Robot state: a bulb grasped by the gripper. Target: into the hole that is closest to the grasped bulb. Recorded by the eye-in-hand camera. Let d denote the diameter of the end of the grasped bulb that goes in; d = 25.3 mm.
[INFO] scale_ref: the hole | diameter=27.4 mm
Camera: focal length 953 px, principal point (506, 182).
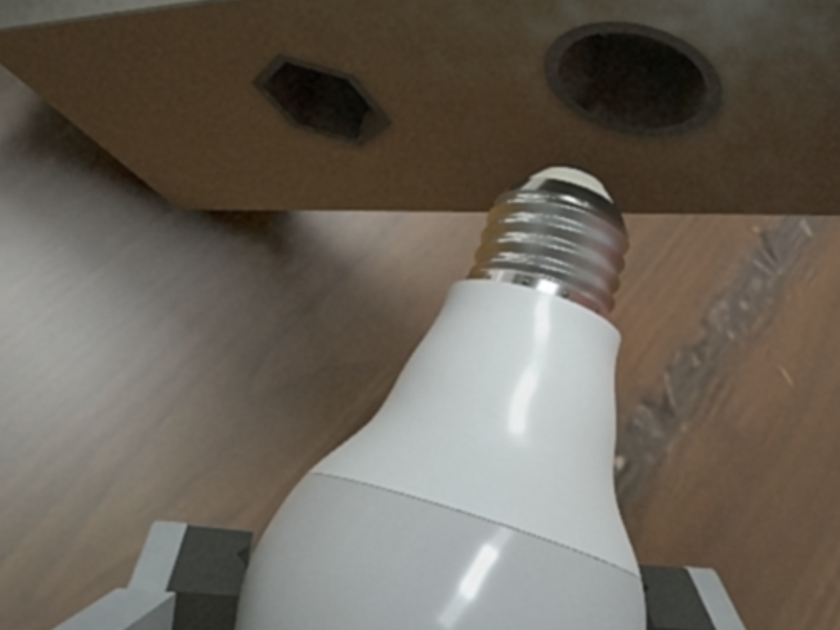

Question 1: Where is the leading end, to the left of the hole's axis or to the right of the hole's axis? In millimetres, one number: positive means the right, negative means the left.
-5.4
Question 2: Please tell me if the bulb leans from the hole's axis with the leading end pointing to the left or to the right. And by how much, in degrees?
Right, 1 degree
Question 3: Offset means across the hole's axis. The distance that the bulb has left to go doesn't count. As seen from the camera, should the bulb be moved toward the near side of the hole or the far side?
near
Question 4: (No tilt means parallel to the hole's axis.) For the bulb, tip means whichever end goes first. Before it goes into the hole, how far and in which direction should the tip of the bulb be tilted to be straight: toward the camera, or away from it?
6° away from the camera
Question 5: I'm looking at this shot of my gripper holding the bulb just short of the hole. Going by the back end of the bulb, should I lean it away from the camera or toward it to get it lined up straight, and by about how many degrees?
Toward the camera, 6°
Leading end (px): (575, 172)
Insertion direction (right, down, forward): [0.27, -0.83, 0.49]
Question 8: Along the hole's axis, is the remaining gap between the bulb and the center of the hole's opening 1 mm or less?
No
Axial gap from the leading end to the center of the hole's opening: 17.3 mm
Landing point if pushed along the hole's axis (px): (596, 96)
